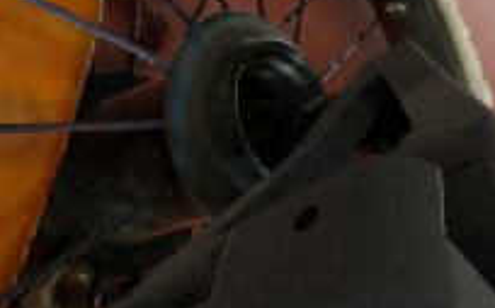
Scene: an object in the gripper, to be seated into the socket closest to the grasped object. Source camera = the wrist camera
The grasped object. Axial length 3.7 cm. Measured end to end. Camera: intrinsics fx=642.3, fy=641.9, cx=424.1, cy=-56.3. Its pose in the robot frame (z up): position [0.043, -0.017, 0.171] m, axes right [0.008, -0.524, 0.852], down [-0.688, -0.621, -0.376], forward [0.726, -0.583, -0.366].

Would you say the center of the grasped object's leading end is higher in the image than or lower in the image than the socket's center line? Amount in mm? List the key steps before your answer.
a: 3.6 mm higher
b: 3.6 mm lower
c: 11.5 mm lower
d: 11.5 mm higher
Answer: Leading end at (322, 146), socket at (287, 109)
Gap along the axis ≈ 3.8 mm
Pushed straight in, it lands at (310, 150)
Its miss has a component of 46.3 px toward the bottom of the picture
Scale that way ≈ 4.04 px/mm
Offset = 46.3 / 4.04 = 11.5 mm
So: c
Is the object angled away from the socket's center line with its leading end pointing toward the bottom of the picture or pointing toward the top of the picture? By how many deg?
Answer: 3° up
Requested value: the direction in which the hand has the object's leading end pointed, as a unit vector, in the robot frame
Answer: [0.14, -0.10, -0.99]
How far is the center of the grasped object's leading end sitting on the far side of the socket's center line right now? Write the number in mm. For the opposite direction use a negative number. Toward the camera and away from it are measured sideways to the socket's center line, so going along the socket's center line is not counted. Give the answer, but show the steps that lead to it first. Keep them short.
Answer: Leading end at (322, 146), socket at (287, 109)
Gap along the axis ≈ 3.8 mm
Pushed straight in, it lands at (310, 150)
Its miss has a component of 10.5 px further from the camera
Scale that way ≈ 2.48 px/mm
Offset = 10.5 / 2.48 = 4.2 mm
So: 4.2
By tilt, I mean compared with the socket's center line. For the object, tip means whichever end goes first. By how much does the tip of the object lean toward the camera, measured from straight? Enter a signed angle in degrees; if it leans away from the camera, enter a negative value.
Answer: -9°
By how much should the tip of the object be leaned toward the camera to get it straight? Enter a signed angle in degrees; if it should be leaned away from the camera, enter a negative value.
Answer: 9°
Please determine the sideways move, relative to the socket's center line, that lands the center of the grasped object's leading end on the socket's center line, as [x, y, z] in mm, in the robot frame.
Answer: [6.3, 10.4, 0.0]
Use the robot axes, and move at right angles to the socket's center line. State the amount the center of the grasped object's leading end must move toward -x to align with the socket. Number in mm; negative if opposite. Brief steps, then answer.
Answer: Move toward the bottom of the picture ≈ -11.4 mm, along [-0.78, -0.62, 0.00]
Move further from the camera ≈ -4.2 mm, along [0.62, -0.78, 0.00]
x: -11.4 × -0.78 + -4.2 × 0.62 = 6.3 mm
So: -6.3
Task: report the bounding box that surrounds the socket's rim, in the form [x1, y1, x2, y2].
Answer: [238, 44, 329, 179]
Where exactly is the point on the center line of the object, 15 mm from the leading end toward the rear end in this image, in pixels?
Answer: (365, 135)
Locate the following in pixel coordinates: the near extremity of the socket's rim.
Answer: (241, 122)
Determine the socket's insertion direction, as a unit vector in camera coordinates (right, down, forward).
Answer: [-0.85, 0.38, 0.37]
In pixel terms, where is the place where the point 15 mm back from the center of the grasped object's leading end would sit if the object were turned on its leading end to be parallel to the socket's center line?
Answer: (370, 130)
